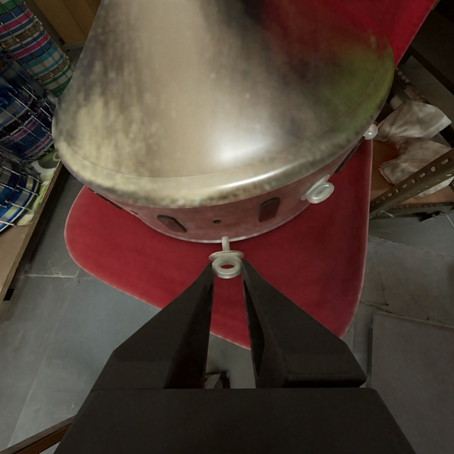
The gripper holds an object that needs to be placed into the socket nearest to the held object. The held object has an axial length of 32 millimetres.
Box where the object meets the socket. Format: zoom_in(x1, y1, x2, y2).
zoom_in(180, 180, 280, 280)
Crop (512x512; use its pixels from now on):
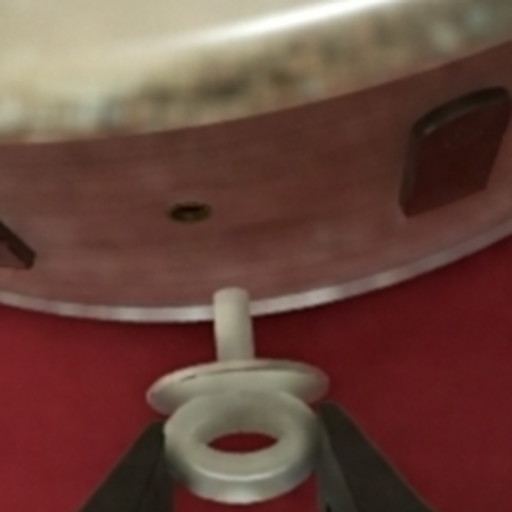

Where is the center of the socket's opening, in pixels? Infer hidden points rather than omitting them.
(189, 214)

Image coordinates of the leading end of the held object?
(231, 295)

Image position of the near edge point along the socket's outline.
(188, 206)

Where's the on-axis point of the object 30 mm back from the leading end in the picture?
(246, 489)

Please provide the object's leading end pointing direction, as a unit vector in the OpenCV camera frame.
[-0.08, -0.89, 0.45]

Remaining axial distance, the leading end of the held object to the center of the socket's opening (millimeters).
14.5 mm

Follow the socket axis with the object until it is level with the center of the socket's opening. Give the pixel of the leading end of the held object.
(225, 212)
